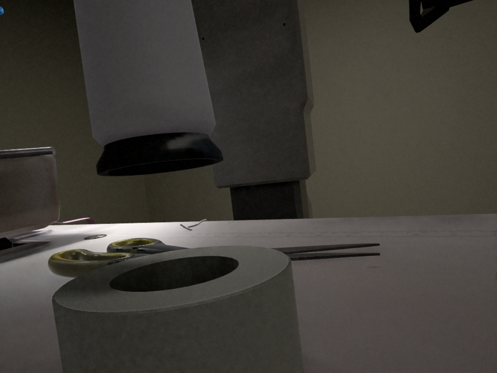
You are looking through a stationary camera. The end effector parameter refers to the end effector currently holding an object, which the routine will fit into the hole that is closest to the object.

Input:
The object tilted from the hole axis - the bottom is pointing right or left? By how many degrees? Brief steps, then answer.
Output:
Bottom at (161, 167)
50 mm back along its center line: (144, 27)
If it were straight, that would be at (142, 22)
The difference has a component of 1.0 px right
At about 2.92 px/mm, that's 1.0 / 2.92 = 0.3 mm
Its top leans asin(0.3 / 50) = 0° that way
So: 0°
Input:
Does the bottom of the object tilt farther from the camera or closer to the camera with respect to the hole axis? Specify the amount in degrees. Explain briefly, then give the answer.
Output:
Bottom at (161, 167)
50 mm back along its center line: (144, 27)
If it were straight, that would be at (142, 22)
The difference has a component of 4.5 px farther from the camera
At about 0.79 px/mm, that's 4.5 / 0.79 = 5.7 mm
Its top leans asin(5.7 / 50) = 7° that way, so its bottom points closer to the camera
So: 7° closer
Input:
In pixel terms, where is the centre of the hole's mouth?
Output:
(175, 271)
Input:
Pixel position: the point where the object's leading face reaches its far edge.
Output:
(162, 172)
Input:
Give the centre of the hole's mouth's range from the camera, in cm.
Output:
17.7 cm
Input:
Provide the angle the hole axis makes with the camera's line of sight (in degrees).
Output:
77
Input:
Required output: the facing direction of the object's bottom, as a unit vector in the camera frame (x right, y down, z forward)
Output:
[0.13, 0.99, -0.04]
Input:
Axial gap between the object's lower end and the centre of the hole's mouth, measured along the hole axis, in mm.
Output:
37.2 mm
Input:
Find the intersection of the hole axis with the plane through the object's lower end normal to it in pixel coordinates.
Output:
(161, 167)
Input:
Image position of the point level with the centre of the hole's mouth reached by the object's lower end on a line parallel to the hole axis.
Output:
(175, 271)
